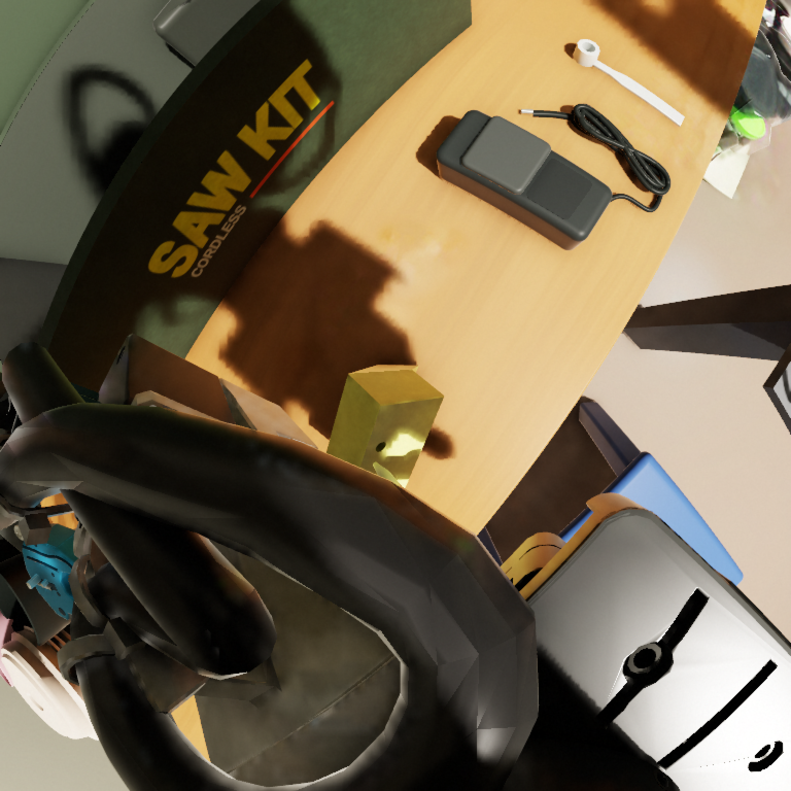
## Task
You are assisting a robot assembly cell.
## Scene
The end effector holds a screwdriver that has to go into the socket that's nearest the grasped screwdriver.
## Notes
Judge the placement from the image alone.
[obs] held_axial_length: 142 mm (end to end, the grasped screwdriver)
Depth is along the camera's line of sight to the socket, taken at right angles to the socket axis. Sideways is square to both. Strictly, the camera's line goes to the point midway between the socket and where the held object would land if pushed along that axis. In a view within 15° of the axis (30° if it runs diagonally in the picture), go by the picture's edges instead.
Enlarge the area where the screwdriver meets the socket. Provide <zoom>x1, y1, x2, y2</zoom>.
<zoom>320, 410, 430, 520</zoom>
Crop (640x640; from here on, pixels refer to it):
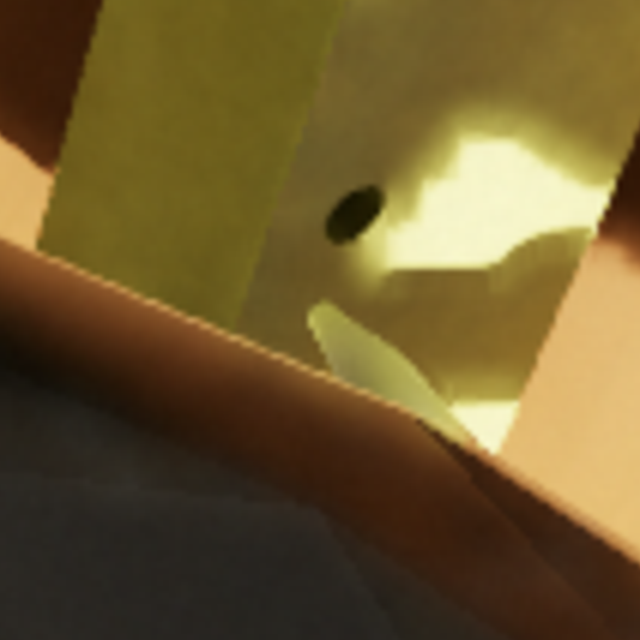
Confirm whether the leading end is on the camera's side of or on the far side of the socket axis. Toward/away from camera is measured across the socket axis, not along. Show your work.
Leading end at (318, 312), socket at (354, 215)
Gap along the axis ≈ 2.7 mm
Pushed straight in, it lands at (298, 290)
Its miss has a component of 17.0 px away from the camera
Scale that way ≈ 7.25 px/mm
Offset = 17.0 / 7.25 = 2.3 mm
Final answer: Far side
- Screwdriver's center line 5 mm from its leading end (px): (356, 355)
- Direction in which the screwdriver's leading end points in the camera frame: [-0.58, -0.54, 0.61]
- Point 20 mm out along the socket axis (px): (519, 386)
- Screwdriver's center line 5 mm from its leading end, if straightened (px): (357, 354)
